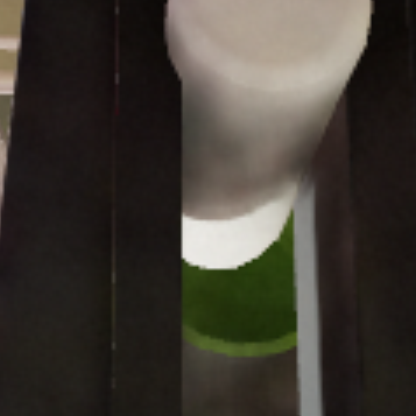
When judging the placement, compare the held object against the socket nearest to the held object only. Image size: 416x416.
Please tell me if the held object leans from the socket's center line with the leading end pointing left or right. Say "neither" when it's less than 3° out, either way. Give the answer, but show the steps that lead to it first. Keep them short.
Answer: Leading end at (216, 205)
30 mm back along its center line: (262, 40)
If it were straight, that would be at (264, 38)
The difference has a component of 1.3 px left
At about 21.31 px/mm, that's 1.3 / 21.31 = 0.1 mm
Its rear end leans asin(0.1 / 30) = 0° that way
So: neither
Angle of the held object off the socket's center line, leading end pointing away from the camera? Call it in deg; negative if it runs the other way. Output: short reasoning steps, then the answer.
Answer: If it were straight, the held object would be seen about 16° from end-on
It's seen about 16° from end-on
Its rear end leans 16 - 16 = 0°
So: 0
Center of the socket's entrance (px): (242, 234)
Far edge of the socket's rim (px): (274, 134)
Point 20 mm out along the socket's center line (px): (275, 142)
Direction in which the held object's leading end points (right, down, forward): [0.01, 0.35, 0.94]
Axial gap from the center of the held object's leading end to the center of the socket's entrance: 5.3 mm
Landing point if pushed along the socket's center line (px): (209, 227)
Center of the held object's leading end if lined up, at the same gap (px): (250, 212)
